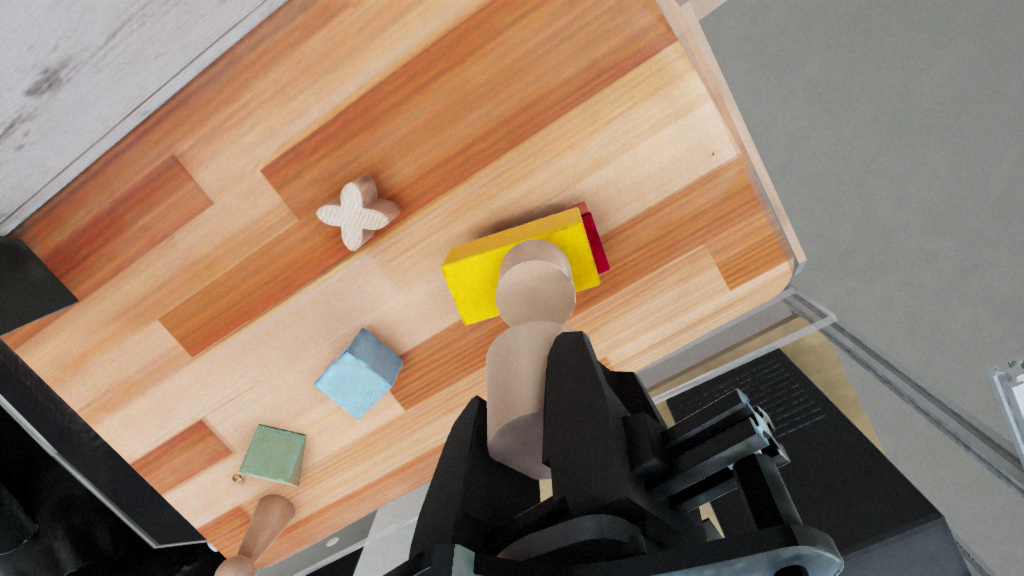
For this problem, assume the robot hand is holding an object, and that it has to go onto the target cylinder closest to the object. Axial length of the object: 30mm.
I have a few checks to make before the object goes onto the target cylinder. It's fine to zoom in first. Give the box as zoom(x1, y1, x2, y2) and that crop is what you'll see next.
zoom(420, 210, 690, 480)
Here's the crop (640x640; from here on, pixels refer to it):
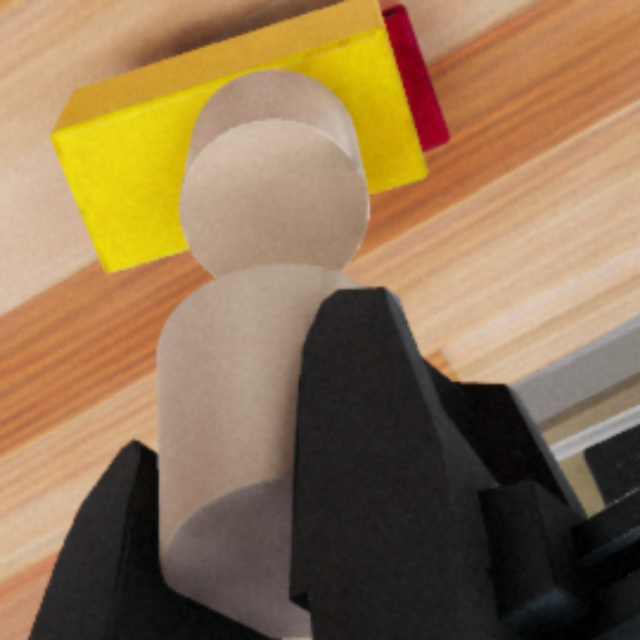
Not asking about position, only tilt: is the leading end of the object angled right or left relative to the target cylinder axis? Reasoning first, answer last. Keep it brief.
Leading end at (276, 348)
10 mm back along its center line: (283, 411)
If it were straight, that would be at (276, 388)
The difference has a component of 6.9 px right
At about 8.72 px/mm, that's 6.9 / 8.72 = 0.8 mm
Its rear end leans asin(0.8 / 10) = 5° that way, so its leading end points left
Answer: left
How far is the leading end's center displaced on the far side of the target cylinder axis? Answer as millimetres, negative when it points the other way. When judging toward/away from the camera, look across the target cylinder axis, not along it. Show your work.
Leading end at (276, 348), target cylinder at (274, 211)
Gap along the axis ≈ 38.4 mm
Pushed straight on, it lands at (275, 230)
Its miss has a component of 19.3 px farther from the camera
Scale that way ≈ 6.2 px/mm
Offset = 19.3 / 6.2 = 3.1 mm
Answer: +3.1
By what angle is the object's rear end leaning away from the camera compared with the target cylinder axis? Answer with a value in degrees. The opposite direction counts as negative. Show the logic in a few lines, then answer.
If it were straight, the object would be seen about 27° from end-on
It's seen about 46° from end-on
Its rear end leans 46 - 27 = 19° farther from the camera, so its leading end points closer to the camera
Answer: +19
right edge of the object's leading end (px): (395, 341)
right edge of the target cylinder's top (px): (371, 210)
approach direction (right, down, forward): [0.04, -0.34, 0.94]
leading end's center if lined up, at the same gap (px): (275, 325)
